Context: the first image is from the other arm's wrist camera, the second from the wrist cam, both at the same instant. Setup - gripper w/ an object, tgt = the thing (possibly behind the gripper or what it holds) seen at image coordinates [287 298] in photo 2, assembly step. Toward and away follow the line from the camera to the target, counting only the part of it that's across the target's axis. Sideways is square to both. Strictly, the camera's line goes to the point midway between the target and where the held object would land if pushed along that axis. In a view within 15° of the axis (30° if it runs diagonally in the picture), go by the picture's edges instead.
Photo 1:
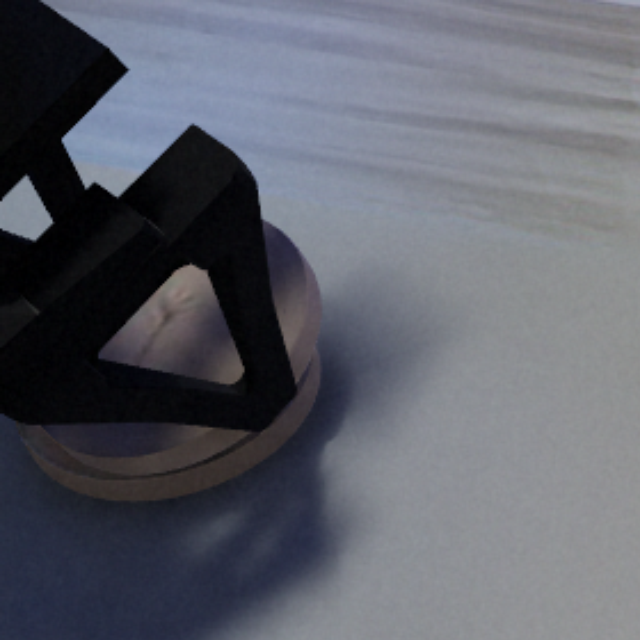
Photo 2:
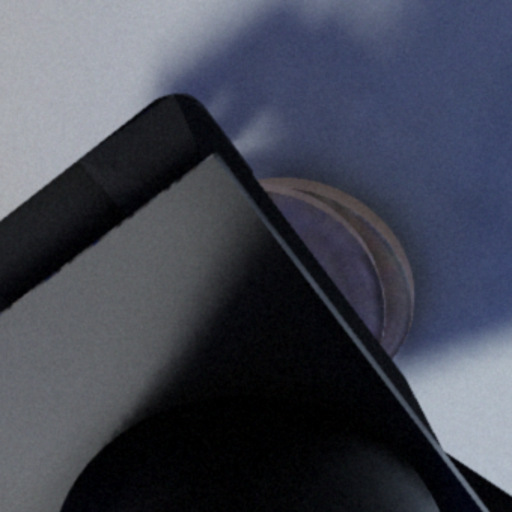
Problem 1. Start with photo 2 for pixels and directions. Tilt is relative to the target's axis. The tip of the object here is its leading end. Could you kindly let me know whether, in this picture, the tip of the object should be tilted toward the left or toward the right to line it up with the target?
The tip should be tilted toward the right.
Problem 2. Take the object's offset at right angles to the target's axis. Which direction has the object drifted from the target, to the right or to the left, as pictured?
It has drifted to the left.
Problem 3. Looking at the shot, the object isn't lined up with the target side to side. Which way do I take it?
Right
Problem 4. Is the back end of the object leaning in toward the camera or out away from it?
toward
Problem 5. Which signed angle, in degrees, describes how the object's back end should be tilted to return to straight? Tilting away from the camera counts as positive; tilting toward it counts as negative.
+13°
